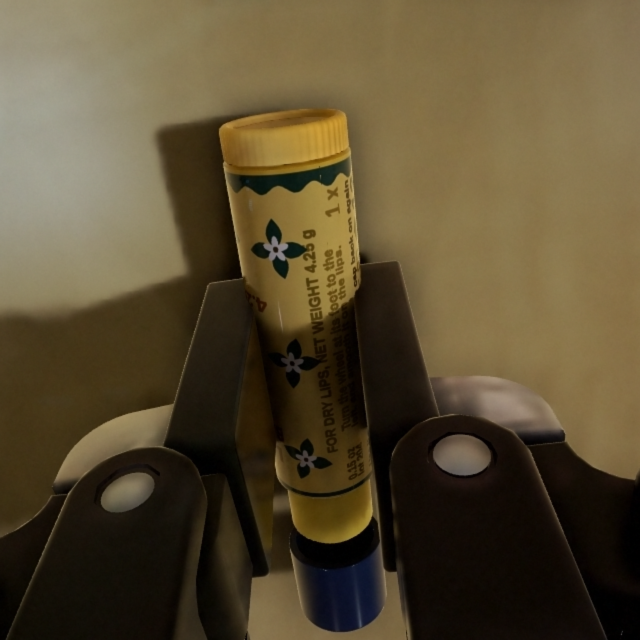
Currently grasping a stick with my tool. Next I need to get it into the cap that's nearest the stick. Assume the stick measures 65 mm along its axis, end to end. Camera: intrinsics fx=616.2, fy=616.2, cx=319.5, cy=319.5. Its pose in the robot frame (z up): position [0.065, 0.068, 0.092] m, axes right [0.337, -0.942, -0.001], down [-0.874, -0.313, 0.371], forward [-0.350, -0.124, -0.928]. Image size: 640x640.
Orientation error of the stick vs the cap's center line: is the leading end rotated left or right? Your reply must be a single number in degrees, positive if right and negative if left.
0
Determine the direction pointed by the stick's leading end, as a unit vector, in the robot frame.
[-0.90, -0.43, -0.07]
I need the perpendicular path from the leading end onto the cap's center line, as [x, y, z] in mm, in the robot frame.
[-0.1, 0.1, -0.5]
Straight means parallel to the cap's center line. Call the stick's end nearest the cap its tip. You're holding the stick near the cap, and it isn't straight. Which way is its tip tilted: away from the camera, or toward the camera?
away
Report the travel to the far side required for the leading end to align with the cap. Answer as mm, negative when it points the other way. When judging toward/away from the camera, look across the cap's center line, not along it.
+0.5
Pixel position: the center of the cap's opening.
(334, 534)
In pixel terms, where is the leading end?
(333, 519)
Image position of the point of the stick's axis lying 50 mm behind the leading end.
(296, 235)
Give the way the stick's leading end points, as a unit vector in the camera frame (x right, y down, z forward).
[0.11, 0.90, 0.43]
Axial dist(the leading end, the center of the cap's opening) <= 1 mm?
No
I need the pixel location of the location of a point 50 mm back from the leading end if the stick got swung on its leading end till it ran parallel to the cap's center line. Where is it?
(292, 229)
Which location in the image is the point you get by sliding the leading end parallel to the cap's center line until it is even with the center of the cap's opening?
(335, 536)
